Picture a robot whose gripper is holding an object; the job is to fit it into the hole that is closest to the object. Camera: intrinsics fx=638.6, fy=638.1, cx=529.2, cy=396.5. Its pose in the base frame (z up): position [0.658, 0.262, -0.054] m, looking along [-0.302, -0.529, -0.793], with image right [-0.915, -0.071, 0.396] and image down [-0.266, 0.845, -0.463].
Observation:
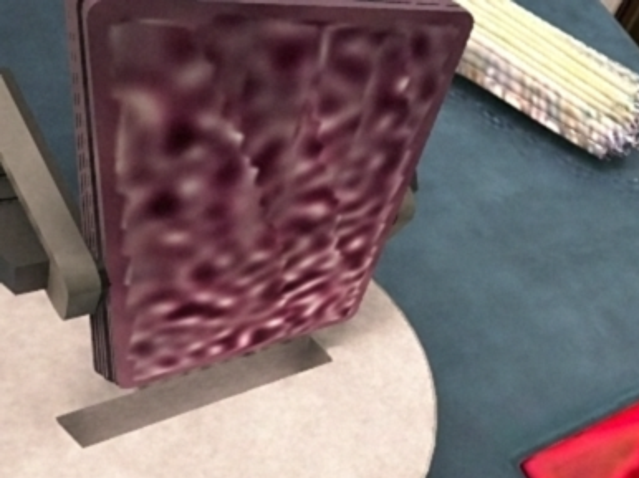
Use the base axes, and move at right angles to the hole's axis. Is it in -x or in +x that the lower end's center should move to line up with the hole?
+x

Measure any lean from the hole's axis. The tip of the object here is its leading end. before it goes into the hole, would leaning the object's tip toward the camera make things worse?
yes

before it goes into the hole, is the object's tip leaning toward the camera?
yes

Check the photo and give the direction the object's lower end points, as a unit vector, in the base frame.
[0.06, 0.05, -1.00]

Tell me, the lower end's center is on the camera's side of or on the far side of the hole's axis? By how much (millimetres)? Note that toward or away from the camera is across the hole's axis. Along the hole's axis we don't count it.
far side, 3.0 mm

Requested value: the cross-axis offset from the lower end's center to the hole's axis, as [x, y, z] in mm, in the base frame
[5.2, 4.5, 0.0]

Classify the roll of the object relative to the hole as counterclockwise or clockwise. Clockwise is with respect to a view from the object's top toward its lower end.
counterclockwise

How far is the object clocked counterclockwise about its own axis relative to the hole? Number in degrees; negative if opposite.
2.0

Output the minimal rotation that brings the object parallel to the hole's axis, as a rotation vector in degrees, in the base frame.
[-3, 3, 0]

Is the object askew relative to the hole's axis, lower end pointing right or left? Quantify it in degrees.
left, 4.1°

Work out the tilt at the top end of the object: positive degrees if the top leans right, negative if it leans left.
+4.1°

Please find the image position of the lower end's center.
(237, 346)

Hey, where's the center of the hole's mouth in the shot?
(209, 386)

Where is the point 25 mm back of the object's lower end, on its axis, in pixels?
(250, 283)

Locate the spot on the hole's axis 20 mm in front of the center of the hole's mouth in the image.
(209, 345)

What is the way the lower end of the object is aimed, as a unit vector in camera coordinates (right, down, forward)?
[-0.45, 0.49, 0.75]

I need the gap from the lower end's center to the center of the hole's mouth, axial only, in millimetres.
15.8 mm

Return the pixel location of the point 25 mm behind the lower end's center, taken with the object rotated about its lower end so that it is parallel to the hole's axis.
(241, 285)

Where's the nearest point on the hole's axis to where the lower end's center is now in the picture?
(209, 354)

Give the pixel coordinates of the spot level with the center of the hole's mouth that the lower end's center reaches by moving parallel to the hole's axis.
(235, 377)
